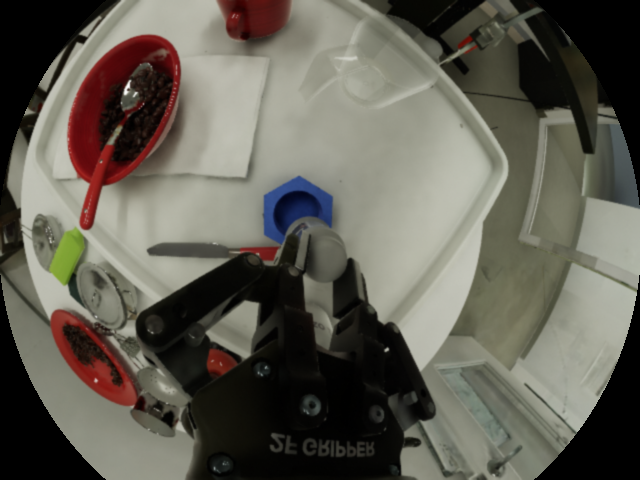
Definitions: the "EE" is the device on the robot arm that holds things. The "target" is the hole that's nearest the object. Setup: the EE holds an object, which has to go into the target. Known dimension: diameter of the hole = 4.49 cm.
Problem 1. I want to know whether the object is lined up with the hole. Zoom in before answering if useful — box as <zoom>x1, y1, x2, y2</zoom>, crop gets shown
<zoom>230, 170, 370, 310</zoom>
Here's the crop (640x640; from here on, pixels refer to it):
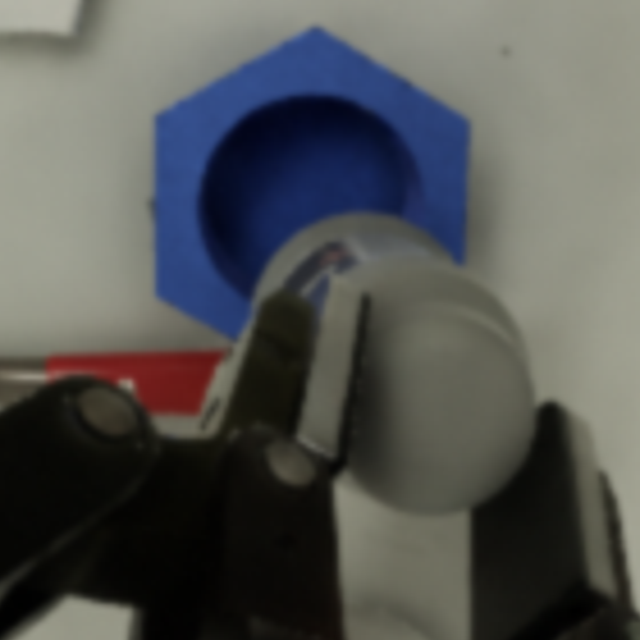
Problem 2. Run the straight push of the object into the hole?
No. Swing the object's tail end 3° left and 3° down in the image, pivoting on its leading end. Shift the object 9 mm left and 23 mm up in the image. Then push it straight in.
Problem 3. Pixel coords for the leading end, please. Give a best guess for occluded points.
(360, 323)
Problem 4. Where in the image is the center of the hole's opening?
(311, 208)
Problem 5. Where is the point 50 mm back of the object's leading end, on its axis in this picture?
(411, 386)
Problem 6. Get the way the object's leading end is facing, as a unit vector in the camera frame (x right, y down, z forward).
[-0.20, -0.19, 0.96]
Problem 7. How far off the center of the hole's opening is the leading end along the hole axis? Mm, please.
Can't tell exactly from nearly end-on: about 0 to 8 mm. A side view would help.
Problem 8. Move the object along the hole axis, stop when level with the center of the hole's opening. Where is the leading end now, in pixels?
(358, 318)
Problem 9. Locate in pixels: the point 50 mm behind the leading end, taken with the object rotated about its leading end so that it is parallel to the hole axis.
(395, 405)
